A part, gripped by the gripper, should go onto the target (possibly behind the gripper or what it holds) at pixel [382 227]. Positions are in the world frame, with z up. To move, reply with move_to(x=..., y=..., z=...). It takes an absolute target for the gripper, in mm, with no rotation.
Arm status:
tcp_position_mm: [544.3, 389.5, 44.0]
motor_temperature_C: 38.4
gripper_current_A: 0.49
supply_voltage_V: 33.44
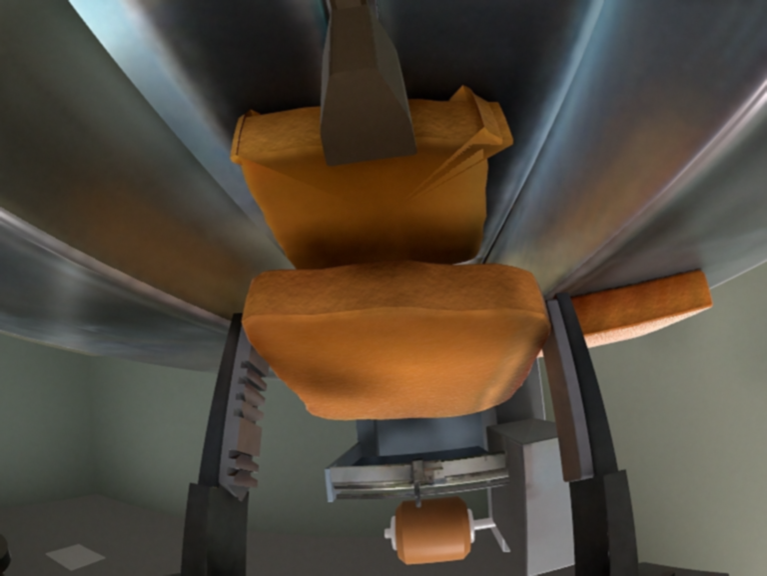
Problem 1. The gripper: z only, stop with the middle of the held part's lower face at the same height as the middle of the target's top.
move_to(x=544.3, y=389.5, z=13.2)
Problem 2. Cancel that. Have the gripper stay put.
move_to(x=544.3, y=389.5, z=44.0)
